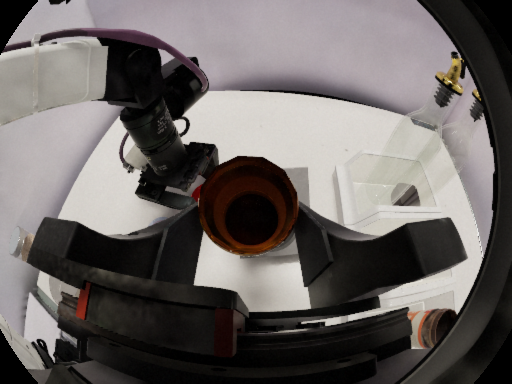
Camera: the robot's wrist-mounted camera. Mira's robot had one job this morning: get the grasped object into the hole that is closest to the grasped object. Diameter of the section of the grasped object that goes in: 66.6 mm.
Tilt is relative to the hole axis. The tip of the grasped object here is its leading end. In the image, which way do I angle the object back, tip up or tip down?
Tip up
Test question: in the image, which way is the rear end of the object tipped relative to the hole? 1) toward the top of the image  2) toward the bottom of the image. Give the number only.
1
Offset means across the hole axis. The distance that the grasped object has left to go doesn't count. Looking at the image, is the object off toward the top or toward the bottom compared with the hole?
It's off toward the top of the image.
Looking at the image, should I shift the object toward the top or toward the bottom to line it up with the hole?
Shift it toward the bottom of the image.
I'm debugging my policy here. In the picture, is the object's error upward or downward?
Upward
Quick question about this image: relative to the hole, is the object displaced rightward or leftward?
It's displaced leftward.
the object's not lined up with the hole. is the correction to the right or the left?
to the right
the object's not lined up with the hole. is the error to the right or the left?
to the left
